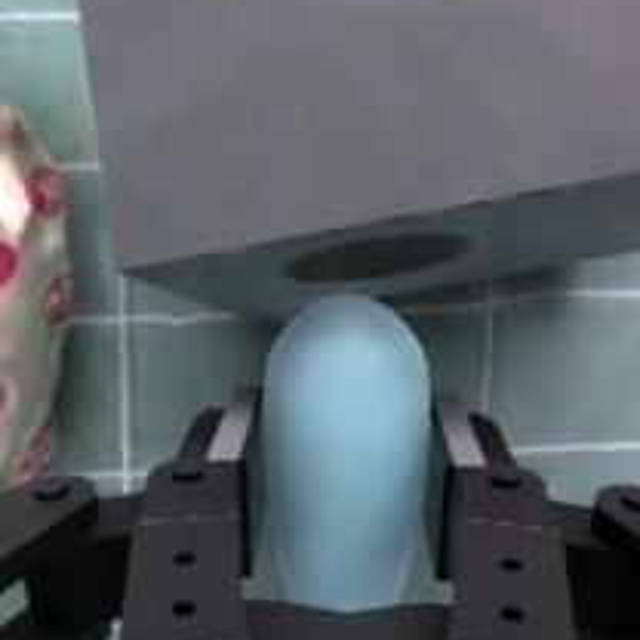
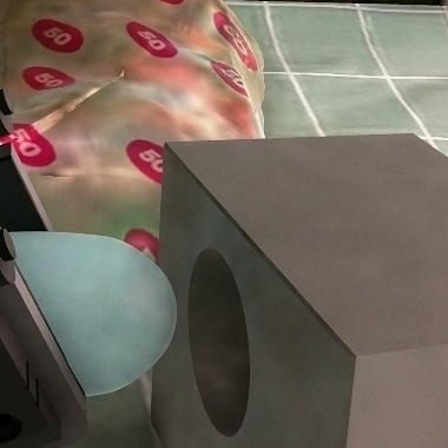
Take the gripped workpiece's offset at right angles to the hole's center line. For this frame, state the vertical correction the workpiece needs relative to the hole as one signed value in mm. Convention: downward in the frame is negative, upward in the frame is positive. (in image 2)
-6.5 mm

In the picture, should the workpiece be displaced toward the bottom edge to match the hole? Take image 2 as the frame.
Yes

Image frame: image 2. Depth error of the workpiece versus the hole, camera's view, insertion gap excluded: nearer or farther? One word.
farther

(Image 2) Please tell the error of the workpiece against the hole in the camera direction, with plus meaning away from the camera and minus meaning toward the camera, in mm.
+3.6 mm

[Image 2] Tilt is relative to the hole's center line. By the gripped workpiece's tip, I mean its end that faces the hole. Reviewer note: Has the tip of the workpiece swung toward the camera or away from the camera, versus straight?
The tip has swung 7° toward the camera.

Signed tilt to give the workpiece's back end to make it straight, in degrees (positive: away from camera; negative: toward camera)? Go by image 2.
-7°

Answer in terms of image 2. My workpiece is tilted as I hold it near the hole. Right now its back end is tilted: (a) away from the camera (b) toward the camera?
a

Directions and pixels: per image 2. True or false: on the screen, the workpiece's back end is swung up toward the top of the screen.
True

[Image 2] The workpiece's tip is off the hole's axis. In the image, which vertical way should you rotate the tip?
Up

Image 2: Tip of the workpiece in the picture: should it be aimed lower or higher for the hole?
higher
